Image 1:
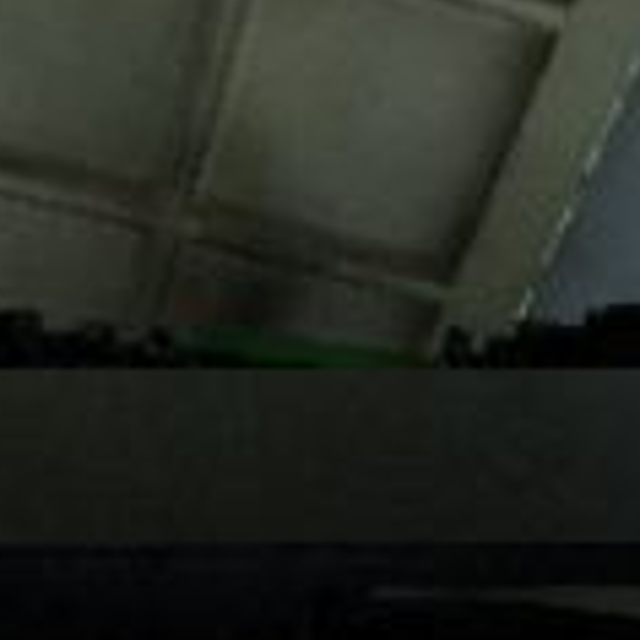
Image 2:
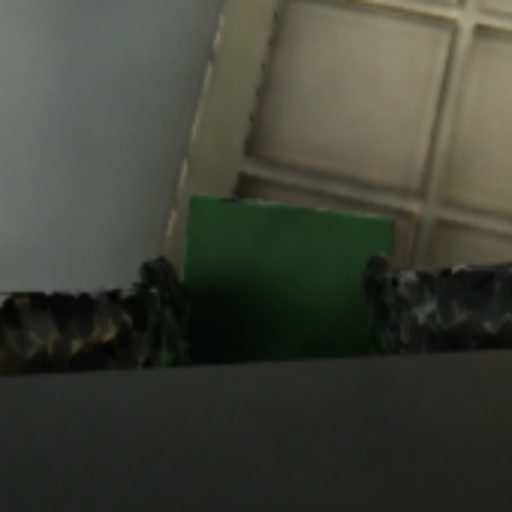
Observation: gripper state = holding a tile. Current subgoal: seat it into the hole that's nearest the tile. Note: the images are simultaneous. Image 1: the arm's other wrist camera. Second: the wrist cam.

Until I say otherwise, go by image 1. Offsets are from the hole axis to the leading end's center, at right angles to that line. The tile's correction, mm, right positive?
-4 mm
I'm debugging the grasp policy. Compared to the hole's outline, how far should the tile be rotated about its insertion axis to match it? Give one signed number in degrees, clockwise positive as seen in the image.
6°
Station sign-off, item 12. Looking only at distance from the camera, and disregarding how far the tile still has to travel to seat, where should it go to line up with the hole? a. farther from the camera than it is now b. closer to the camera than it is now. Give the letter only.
a
